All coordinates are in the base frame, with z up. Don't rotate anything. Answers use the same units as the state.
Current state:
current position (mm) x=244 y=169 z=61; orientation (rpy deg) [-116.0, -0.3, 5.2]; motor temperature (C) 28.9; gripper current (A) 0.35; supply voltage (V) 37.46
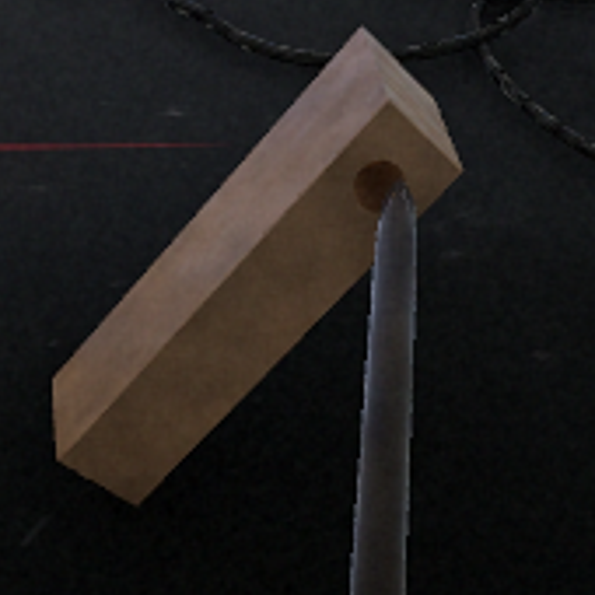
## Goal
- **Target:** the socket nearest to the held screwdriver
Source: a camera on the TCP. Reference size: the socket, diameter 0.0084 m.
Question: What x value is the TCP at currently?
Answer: 244
